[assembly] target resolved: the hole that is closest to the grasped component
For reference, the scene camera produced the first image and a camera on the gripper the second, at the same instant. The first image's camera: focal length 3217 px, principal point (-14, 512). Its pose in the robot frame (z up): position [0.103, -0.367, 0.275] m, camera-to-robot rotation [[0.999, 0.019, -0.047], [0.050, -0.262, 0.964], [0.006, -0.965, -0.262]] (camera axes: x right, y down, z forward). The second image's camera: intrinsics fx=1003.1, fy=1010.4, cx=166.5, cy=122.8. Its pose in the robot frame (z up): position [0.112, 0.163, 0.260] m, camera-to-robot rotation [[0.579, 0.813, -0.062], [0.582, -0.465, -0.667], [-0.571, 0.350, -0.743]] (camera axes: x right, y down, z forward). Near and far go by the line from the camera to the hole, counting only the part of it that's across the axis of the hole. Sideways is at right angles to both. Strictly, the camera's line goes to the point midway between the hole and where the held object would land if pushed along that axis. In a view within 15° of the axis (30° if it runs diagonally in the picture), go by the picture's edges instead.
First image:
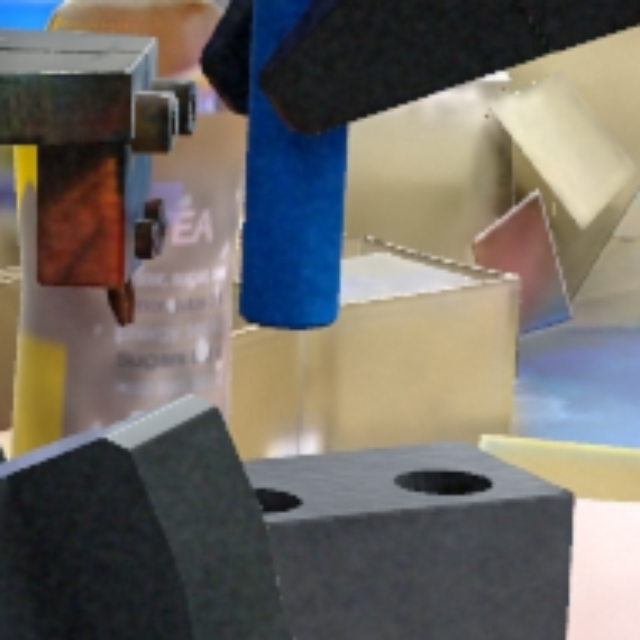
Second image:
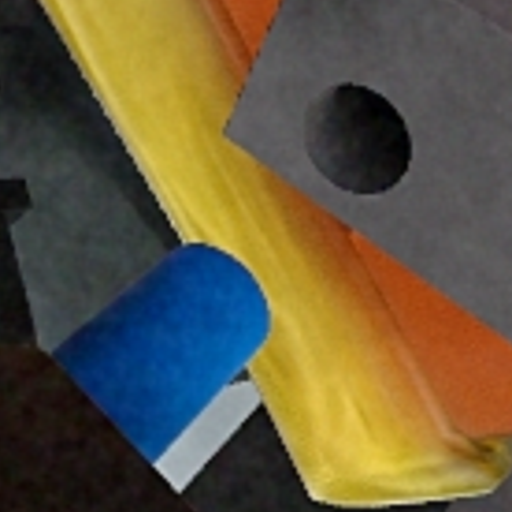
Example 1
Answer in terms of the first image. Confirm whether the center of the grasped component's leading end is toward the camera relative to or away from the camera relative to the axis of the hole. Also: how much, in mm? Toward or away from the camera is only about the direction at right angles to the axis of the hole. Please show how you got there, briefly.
The first image: leading end at (288, 320), hole at (251, 500)
The second image: leading end at (217, 297), hole at (354, 140)
Let g be the gap along the axis, d the offset away from the first image's camera, and s the offset to the right in the first image
s ≈ 4.6 mm
In the first image it looks 25.7 mm out along the axis: 0.97 g + 0.26 d = 25.7
In the second image it looks 22.5 mm out along the axis: 0.56 g - 0.82 d + 0.12 s = 22.5
Solving: g = 28.5 mm, d = -7.3 mm
Answer: 7.3 mm toward
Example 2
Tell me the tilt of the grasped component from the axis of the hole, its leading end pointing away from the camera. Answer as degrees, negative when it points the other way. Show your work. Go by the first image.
If it were straight, the grasped component would be seen about 78° from end-on
It's seen about 78° from end-on
Its rear end leans 78 - 78 = 0°
Answer: 0
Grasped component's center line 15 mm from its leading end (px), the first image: (293, 216)
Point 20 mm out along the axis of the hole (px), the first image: (254, 367)
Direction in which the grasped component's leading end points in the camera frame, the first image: [-0.03, 0.96, 0.26]
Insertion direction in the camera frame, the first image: [-0.01, 0.97, 0.26]
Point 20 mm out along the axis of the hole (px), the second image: (277, 205)
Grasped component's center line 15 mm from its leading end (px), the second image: (139, 372)
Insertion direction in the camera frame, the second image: [0.57, -0.35, 0.74]
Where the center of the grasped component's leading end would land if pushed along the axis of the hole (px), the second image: (333, 192)
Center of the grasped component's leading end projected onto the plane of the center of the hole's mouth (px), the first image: (282, 514)
